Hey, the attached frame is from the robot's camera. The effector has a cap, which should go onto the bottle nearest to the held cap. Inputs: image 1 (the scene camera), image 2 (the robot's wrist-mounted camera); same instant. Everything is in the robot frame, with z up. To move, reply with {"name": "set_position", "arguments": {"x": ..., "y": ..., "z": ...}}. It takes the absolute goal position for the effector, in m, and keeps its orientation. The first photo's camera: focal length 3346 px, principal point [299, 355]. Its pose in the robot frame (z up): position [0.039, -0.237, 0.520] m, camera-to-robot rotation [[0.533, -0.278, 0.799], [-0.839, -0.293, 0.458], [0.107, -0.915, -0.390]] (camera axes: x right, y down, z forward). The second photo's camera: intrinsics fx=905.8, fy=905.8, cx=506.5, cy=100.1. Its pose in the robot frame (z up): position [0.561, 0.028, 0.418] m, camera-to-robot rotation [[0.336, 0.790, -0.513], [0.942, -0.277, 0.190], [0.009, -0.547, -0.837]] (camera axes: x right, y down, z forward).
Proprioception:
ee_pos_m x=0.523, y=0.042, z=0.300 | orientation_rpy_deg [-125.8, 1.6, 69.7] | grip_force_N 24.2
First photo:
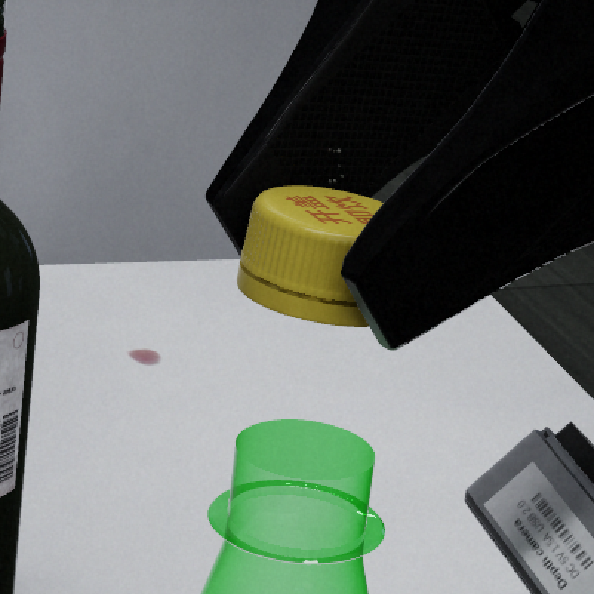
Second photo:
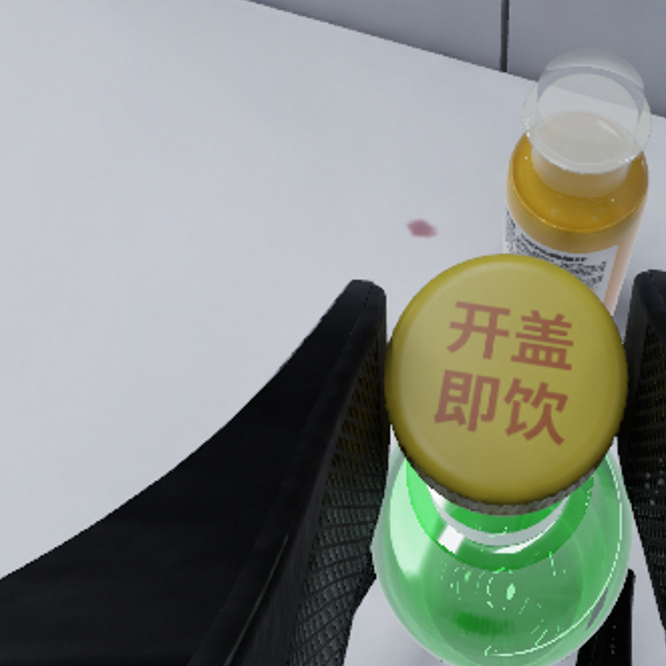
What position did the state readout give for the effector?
x=0.523, y=0.042, z=0.300
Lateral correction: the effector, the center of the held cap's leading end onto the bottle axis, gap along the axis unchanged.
{"name": "set_position", "arguments": {"x": 0.523, "y": 0.041, "z": 0.300}}
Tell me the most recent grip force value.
24.2 N
